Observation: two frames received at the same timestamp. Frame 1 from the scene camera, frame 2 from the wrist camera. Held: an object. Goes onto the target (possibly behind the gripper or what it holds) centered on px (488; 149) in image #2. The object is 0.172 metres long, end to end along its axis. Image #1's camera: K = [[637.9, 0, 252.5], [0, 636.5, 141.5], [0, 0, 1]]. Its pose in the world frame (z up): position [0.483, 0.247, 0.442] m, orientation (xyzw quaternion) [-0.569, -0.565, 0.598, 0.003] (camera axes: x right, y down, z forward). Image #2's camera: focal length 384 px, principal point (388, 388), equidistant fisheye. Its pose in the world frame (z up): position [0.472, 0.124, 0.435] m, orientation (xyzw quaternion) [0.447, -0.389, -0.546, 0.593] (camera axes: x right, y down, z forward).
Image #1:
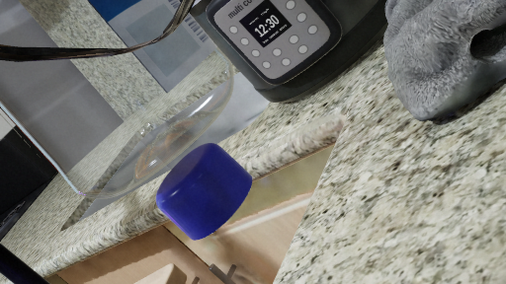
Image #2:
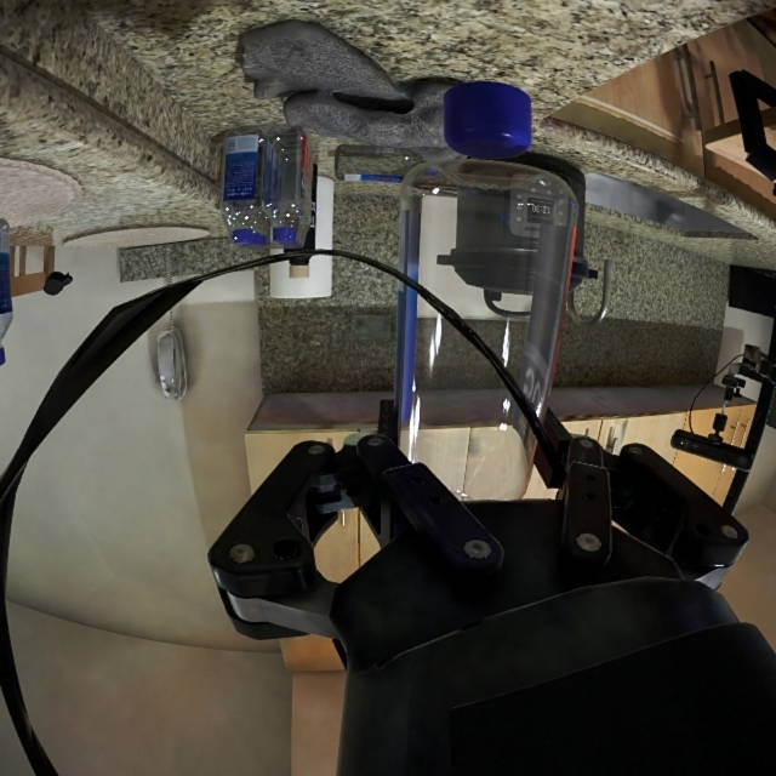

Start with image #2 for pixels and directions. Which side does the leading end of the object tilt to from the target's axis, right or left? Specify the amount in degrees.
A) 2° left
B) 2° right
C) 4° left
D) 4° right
B
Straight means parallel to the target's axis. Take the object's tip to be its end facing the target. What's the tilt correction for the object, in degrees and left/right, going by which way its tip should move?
2° left
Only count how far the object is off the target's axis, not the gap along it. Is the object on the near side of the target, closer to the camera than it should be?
No
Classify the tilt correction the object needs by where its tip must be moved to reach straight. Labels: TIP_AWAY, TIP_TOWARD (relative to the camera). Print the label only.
TIP_AWAY
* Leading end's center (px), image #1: (175, 147)
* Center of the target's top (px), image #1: (181, 169)
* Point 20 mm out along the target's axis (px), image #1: (139, 130)
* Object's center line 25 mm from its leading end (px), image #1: (129, 94)
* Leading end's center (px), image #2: (487, 169)
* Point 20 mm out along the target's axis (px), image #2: (487, 203)
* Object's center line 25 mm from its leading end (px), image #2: (484, 234)
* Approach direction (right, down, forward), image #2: [0.03, -0.95, -0.30]
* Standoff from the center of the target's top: 5 mm
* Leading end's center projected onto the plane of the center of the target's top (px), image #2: (488, 156)
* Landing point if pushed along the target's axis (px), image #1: (185, 157)
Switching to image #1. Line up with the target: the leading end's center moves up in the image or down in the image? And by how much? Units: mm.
4 mm down
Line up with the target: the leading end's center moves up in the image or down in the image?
Down
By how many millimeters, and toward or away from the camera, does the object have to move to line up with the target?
7 mm toward the camera.
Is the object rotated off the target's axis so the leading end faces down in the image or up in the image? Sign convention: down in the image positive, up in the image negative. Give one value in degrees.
+6
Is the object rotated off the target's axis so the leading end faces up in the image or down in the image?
Down
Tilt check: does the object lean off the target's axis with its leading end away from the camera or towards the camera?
Towards
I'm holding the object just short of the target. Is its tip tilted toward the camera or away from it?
Toward the camera.
